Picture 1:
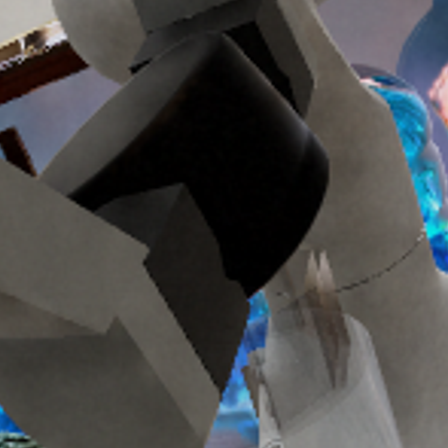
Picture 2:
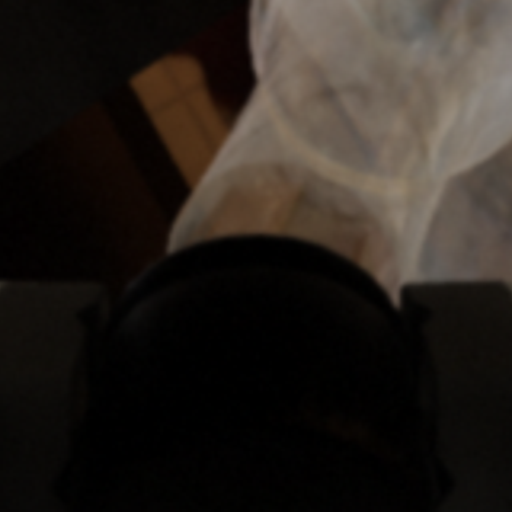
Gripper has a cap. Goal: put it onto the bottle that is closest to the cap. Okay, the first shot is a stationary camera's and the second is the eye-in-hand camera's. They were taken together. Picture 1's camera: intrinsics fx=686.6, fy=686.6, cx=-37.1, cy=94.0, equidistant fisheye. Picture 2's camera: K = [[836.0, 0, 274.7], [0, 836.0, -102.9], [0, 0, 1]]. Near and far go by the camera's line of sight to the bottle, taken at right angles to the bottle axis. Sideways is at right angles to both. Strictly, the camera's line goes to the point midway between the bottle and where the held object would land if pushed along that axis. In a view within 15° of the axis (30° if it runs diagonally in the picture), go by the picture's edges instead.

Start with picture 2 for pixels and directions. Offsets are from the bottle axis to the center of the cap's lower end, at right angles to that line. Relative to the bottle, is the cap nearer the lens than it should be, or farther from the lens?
Nearer
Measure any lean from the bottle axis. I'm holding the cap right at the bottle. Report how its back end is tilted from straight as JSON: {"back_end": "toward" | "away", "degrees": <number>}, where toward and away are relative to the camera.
{"back_end": "away", "degrees": 8.8}
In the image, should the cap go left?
Yes
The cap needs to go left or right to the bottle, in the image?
Left
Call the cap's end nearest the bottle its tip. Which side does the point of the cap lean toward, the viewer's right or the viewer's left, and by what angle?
The viewer's left, 19.1°
